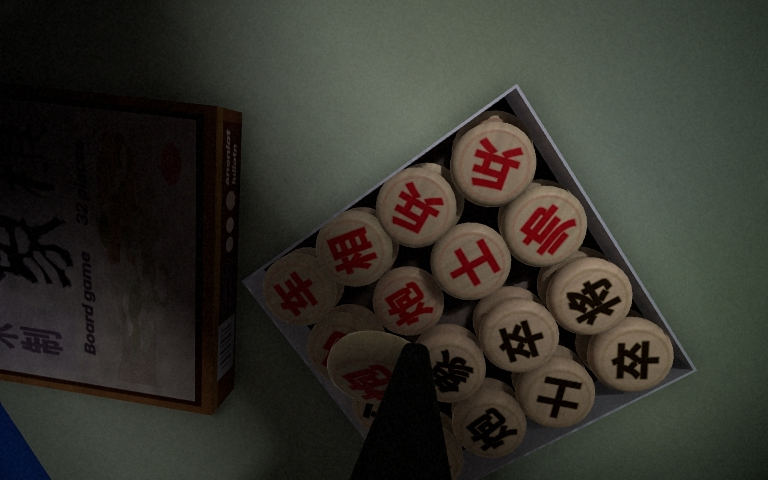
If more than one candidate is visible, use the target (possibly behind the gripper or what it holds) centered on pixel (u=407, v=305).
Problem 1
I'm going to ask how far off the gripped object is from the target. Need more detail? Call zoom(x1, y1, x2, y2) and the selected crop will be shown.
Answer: zoom(260, 240, 460, 440)
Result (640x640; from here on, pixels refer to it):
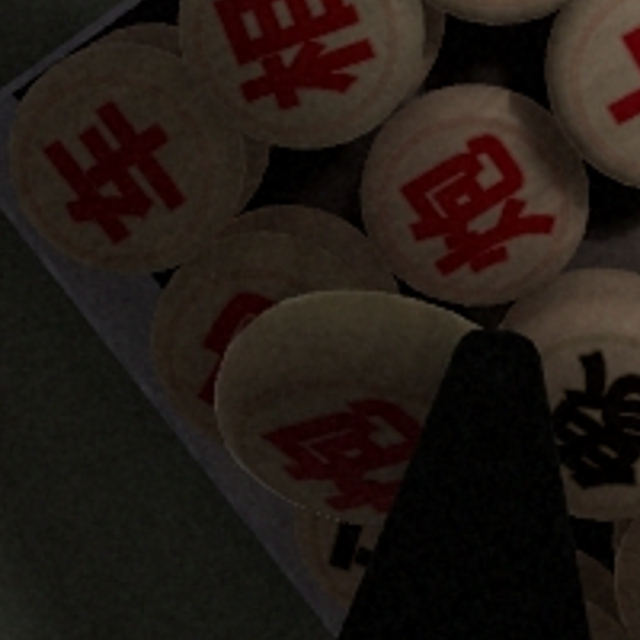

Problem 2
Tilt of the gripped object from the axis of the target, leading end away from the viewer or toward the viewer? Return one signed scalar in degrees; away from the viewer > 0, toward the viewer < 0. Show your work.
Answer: If it were straight, the gripped object would be seen about 30° from end-on
It's seen about 58° from end-on
Its rear end leans 58 - 30 = 28° away from the viewer, so its leading end points toward the viewer
Answer: -28

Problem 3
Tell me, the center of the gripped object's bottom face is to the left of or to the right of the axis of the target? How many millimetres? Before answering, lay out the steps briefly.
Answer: Leading end at [386, 373], target at [472, 209]
Gap along the axis ≈ 39.0 mm
Pushed straight on, it lands at [421, 202]
Its miss has a component of 51.8 px to the left
Scale that way ≈ 8.74 px/mm
Offset = 51.8 / 8.74 = 5.9 mm
Answer: left, 5.9 mm

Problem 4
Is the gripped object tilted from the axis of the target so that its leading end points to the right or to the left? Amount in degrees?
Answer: right, 1°
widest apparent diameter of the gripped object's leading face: 301 px
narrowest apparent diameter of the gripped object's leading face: 169 px
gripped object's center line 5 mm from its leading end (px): [375, 426]
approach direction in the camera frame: [0.10, -0.21, 0.97]
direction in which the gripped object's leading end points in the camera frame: [0.17, -0.63, 0.76]
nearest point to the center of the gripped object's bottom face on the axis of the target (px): [456, 383]
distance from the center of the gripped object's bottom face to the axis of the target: 5.9 mm
